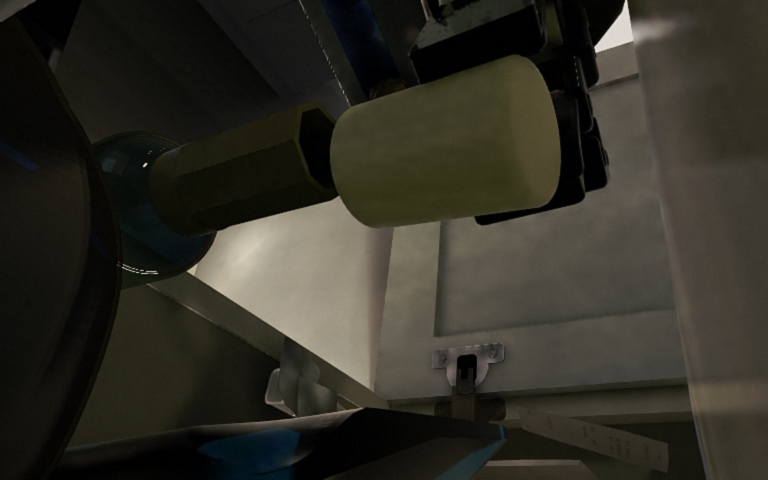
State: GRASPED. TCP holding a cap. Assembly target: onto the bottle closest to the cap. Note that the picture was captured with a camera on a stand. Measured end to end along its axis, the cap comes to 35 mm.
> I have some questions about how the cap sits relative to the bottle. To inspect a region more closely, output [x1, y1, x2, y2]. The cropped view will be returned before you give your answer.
[180, 0, 590, 410]
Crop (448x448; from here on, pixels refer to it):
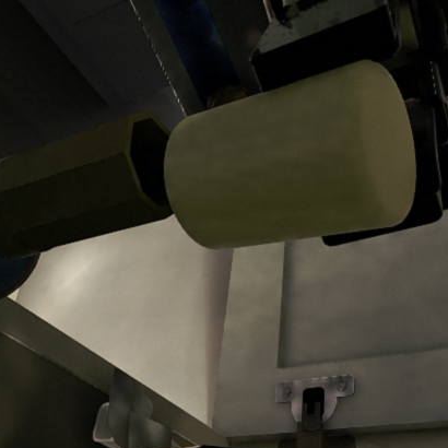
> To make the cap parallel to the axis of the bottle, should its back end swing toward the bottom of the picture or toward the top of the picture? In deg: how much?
up, 3°
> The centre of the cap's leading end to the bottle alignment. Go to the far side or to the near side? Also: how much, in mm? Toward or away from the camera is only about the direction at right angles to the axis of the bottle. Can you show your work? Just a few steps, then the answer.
Leading end at (206, 183), bottle at (158, 163)
Gap along the axis ≈ 8.2 mm
Pushed straight on, it lands at (167, 194)
Its miss has a component of 0.6 px to the far side
Scale that way ≈ 2.58 px/mm
Offset = 0.6 / 2.58 = 0.2 mm
Answer: near side, 0.2 mm
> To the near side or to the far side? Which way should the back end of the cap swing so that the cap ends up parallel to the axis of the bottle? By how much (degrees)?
far side, 11°
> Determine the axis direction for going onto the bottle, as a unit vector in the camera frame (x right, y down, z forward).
[-0.89, 0.19, 0.42]
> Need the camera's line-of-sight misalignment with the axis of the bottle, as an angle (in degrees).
61°
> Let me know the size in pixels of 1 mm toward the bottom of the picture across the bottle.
5.5
